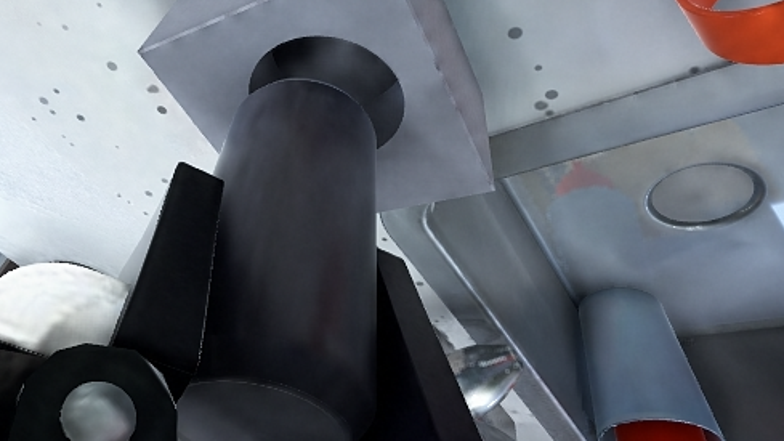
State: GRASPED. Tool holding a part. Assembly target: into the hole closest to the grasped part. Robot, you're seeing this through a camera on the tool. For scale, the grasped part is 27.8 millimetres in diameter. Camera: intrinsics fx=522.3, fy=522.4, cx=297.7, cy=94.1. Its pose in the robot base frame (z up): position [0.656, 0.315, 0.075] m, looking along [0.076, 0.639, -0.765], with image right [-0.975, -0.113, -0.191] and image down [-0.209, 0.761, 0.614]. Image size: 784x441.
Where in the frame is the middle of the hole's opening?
x=324, y=103

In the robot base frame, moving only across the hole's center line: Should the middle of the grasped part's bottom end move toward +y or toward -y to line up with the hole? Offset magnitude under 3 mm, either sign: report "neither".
-y

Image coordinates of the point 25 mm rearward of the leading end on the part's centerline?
x=287, y=226

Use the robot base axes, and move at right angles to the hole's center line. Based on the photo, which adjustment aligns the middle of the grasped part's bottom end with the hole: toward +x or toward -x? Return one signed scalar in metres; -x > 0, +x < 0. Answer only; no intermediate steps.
+0.0028

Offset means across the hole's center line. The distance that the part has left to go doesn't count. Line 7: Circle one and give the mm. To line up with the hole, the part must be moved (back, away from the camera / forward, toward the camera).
Forward, toward the camera, 5.1 mm

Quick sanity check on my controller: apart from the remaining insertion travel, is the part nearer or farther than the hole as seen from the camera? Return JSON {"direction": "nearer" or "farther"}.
{"direction": "farther"}

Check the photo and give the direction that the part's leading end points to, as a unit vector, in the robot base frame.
[0.06, 0.07, -1.00]

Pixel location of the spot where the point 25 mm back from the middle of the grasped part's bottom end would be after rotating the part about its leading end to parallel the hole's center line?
x=276, y=231

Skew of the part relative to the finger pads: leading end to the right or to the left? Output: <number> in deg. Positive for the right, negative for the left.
+2

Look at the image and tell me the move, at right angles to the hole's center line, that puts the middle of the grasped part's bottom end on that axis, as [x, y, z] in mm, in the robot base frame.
[-2.8, -4.9, 0.0]

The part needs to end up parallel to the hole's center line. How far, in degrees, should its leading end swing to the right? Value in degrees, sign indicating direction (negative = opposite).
+3

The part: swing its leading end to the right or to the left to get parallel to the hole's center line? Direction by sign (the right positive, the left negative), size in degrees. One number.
+3

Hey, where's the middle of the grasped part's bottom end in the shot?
x=305, y=127

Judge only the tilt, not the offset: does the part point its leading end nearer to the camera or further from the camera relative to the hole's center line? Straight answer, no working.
further

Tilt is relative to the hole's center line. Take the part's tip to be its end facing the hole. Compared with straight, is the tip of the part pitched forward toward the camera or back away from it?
The tip is pitched back away from the camera.

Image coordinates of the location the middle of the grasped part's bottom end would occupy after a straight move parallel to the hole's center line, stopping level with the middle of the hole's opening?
x=307, y=118
